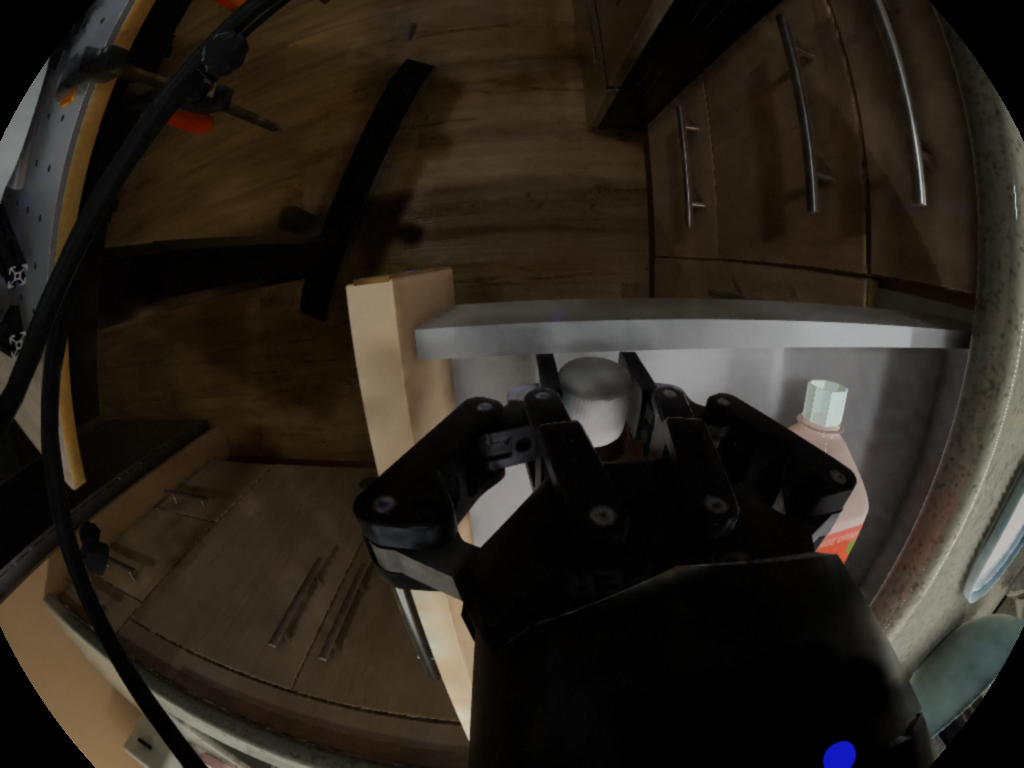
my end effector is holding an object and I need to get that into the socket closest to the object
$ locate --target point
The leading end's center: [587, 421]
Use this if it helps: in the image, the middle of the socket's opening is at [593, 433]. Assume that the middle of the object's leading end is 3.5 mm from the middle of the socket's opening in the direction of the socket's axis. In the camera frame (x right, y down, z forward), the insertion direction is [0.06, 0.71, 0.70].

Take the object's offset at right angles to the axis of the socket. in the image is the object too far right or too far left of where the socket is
too far left

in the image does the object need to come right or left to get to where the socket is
right

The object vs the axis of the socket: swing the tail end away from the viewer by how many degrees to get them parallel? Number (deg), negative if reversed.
-10

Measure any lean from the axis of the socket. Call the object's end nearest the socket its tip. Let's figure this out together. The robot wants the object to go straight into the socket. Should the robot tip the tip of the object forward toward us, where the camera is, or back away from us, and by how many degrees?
Back away from us, 10 degrees.

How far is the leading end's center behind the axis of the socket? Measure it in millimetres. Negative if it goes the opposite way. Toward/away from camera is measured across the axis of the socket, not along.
3

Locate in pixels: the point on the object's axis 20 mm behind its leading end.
[592, 382]

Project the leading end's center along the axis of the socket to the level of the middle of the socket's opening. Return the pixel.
[587, 426]

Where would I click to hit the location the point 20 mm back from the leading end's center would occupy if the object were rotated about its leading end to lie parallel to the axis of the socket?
[591, 388]

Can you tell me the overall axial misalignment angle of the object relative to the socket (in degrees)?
10°
